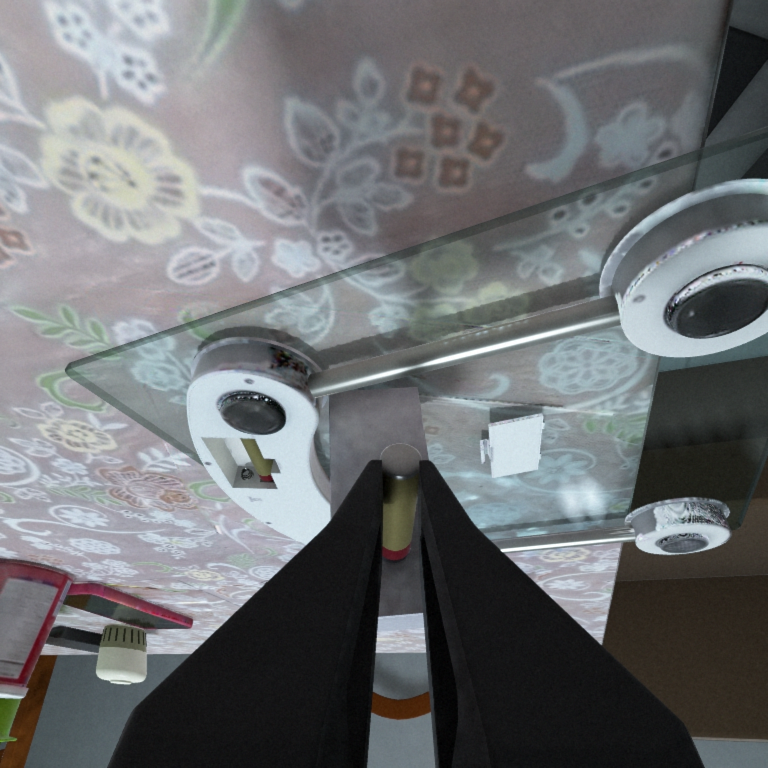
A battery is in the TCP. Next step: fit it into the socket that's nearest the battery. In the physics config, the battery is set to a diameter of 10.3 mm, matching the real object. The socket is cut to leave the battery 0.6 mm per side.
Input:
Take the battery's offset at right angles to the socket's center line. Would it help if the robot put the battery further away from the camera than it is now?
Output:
Yes
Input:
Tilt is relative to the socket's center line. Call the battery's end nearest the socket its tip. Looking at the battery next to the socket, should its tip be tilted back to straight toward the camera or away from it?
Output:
Its tip should be tilted back away from the camera.
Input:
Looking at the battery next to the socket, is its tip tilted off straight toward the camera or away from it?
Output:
Its tip is tilted off toward the camera.
